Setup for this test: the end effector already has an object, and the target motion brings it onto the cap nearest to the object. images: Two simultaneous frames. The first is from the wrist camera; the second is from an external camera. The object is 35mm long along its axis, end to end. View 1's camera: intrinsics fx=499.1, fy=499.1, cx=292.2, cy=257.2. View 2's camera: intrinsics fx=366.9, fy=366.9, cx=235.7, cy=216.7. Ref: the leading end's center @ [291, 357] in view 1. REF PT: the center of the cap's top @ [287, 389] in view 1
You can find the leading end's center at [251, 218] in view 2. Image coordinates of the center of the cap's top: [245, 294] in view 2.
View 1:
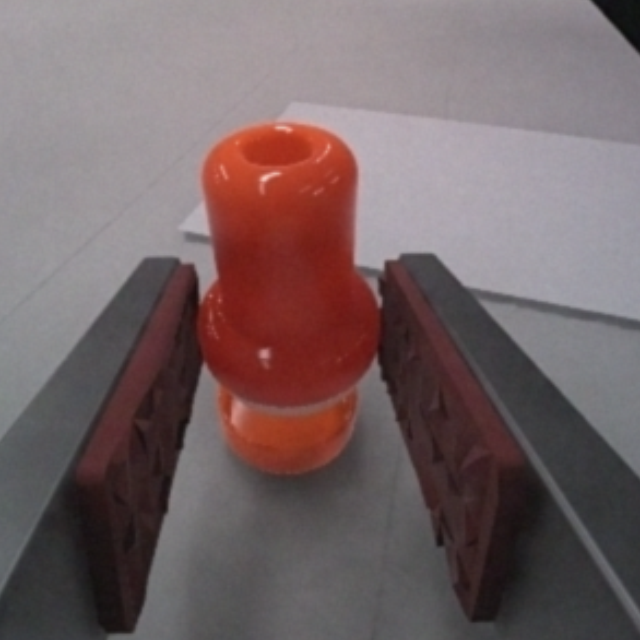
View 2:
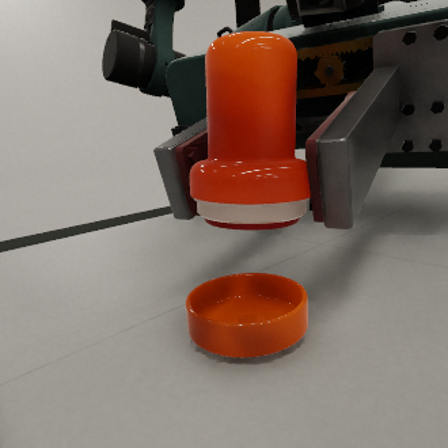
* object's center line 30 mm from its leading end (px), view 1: [280, 189]
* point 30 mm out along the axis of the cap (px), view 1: [289, 257]
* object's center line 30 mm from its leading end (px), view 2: [251, 69]
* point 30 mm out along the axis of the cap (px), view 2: [235, 148]
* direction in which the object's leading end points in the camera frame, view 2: [0.01, 0.98, 0.21]
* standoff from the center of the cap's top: 14.9 mm
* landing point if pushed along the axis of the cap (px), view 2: [256, 283]
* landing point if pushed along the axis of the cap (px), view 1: [290, 416]

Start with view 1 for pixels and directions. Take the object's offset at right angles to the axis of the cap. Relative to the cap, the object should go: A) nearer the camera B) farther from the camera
B

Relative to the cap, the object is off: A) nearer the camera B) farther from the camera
A

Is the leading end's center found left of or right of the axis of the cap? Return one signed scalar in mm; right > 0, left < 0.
0.5

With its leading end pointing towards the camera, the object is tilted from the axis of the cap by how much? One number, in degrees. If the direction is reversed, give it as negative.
-2

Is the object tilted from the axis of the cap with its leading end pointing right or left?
right

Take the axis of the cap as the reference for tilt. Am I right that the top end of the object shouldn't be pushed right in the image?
No

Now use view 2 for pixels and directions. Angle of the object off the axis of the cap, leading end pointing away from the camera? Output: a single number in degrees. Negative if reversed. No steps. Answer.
0
